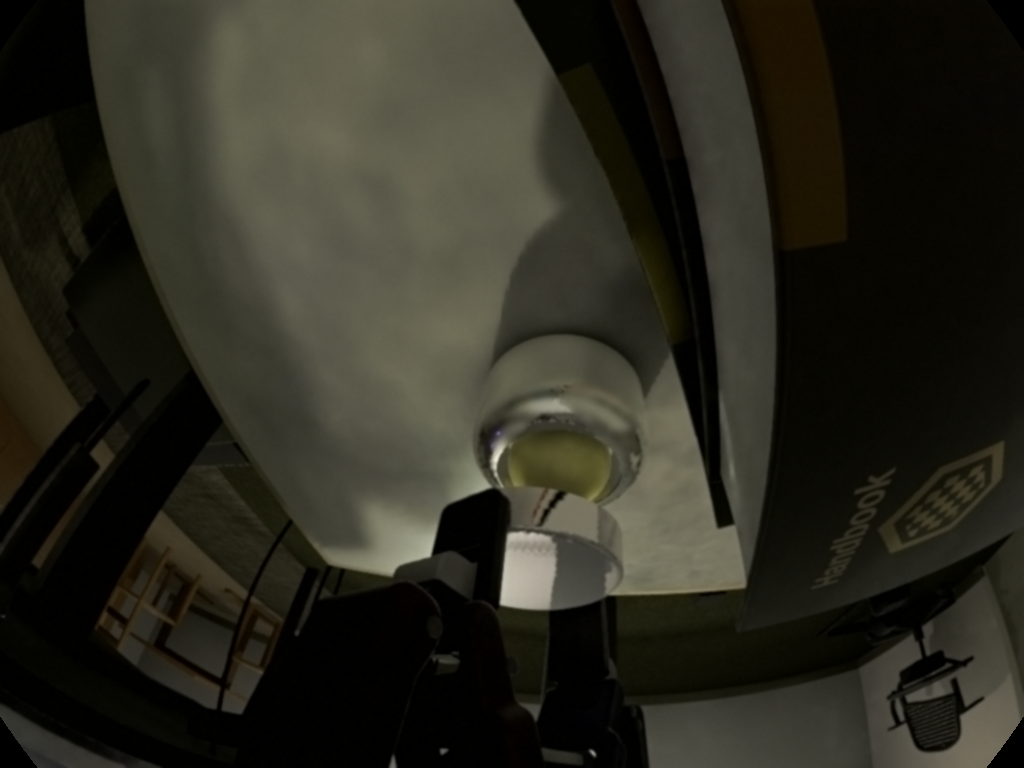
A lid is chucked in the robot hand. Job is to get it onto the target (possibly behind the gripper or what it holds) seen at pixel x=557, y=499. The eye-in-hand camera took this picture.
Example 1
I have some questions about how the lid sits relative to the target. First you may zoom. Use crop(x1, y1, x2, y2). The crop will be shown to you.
crop(370, 400, 670, 700)
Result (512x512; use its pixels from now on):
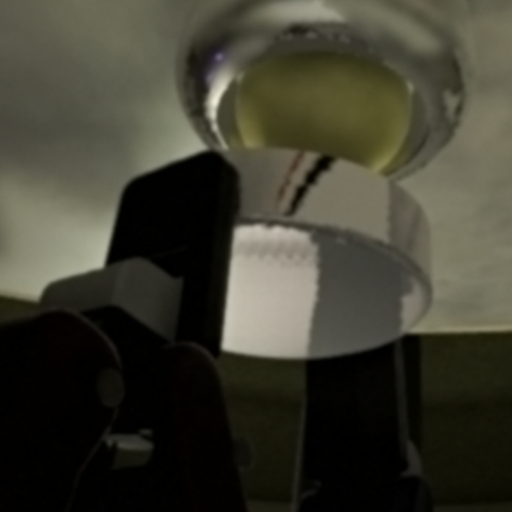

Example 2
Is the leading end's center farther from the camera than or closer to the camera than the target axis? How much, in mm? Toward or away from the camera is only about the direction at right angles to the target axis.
0 mm

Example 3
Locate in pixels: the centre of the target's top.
(319, 169)

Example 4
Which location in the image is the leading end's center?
(276, 239)

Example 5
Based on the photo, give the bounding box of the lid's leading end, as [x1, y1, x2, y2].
[126, 147, 430, 303]

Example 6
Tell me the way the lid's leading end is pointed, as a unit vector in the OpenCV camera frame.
[0.12, -0.62, 0.78]

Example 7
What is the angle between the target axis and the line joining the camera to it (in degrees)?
54

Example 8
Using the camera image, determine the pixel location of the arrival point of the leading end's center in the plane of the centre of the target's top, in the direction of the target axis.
(284, 166)
